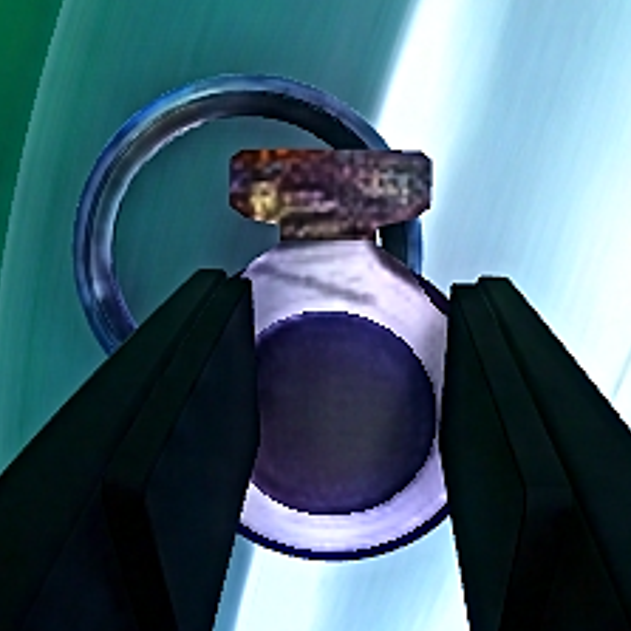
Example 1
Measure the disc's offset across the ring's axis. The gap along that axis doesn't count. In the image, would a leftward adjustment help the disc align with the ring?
Yes
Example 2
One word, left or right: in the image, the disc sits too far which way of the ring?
right
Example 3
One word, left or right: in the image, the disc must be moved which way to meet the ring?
left
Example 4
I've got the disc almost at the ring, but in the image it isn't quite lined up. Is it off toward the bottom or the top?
bottom
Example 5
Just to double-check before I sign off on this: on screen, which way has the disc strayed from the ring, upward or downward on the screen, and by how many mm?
Downward, 13.3 mm
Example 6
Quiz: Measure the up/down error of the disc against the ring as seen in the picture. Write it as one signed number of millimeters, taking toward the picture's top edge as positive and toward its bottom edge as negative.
-13.3 mm
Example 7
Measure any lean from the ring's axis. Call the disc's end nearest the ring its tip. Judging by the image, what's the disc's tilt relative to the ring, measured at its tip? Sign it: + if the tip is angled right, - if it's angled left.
4°
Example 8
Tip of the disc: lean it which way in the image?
Left
